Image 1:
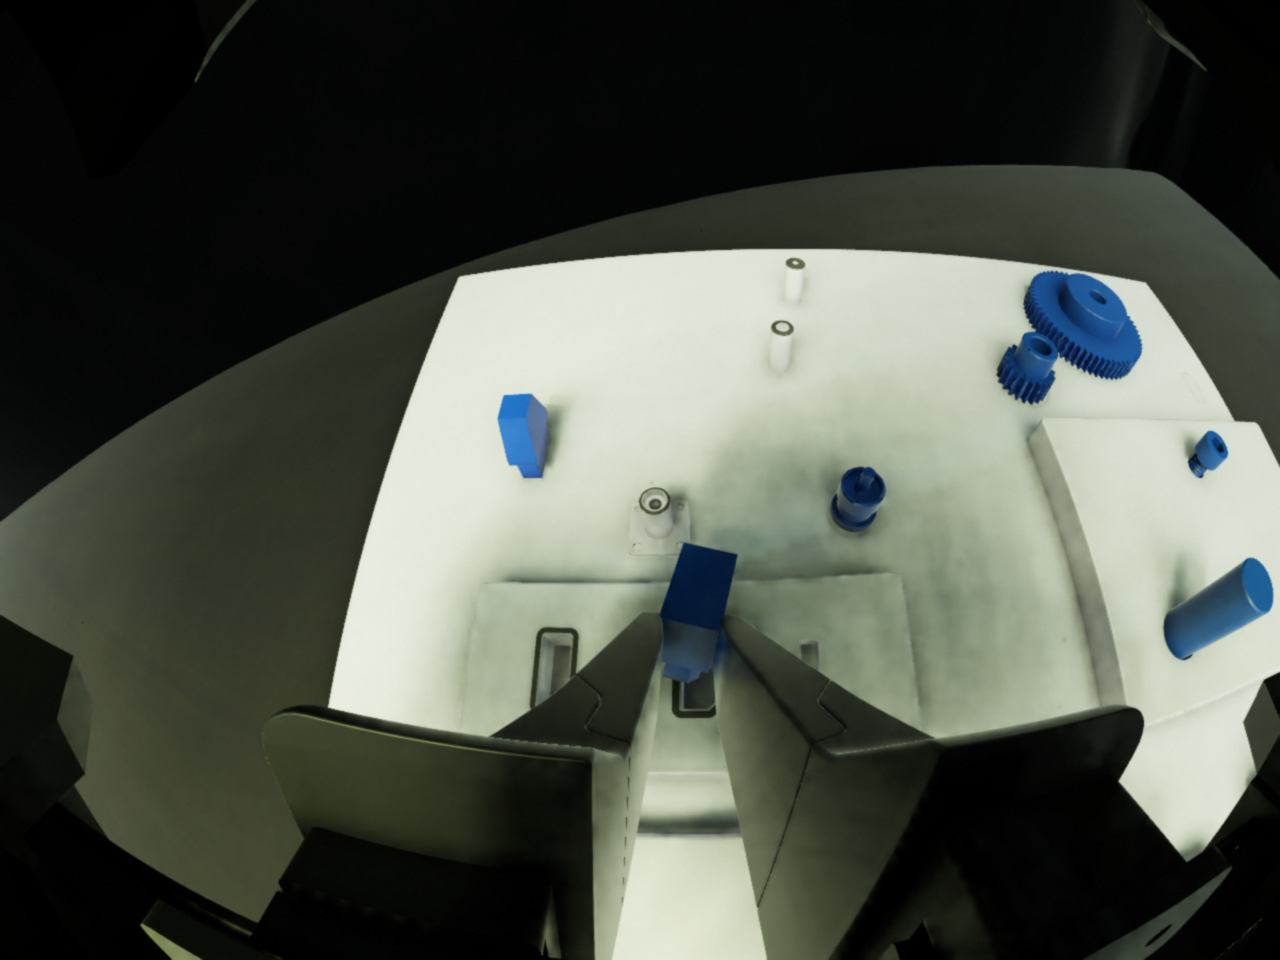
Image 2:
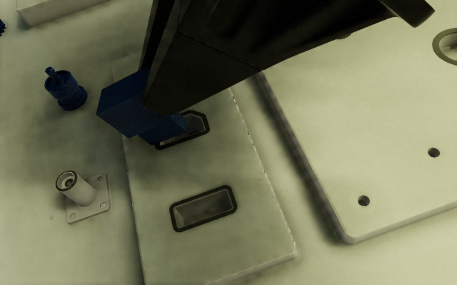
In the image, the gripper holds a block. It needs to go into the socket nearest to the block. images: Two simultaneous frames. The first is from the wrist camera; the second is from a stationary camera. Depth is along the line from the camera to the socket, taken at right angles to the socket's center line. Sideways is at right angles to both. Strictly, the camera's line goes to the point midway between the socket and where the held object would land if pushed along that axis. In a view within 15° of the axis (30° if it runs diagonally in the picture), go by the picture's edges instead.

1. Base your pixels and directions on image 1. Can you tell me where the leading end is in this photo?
(687, 652)
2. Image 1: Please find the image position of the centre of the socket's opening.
(702, 671)
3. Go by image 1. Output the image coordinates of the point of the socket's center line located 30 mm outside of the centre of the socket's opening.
(701, 639)
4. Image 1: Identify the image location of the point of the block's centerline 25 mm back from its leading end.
(700, 587)
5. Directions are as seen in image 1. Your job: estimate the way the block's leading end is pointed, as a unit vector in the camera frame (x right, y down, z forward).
[-0.03, 0.77, 0.64]
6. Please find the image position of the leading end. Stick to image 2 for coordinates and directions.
(169, 130)
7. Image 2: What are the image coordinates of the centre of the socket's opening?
(179, 127)
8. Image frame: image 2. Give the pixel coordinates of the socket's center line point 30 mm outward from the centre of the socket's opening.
(154, 77)
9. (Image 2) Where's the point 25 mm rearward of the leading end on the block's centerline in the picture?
(124, 92)
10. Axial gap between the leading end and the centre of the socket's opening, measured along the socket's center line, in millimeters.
4.7 mm
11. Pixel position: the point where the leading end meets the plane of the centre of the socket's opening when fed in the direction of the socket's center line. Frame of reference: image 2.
(172, 137)
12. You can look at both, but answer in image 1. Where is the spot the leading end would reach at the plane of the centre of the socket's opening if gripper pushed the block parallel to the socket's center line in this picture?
(688, 657)
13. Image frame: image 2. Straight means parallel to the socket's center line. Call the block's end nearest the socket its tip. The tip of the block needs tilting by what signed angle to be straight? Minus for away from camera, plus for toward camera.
-11°
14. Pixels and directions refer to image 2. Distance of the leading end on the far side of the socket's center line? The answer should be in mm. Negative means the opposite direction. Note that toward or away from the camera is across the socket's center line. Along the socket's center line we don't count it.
-2.7
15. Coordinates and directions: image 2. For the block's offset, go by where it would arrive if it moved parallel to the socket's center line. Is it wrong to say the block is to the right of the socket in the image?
Yes
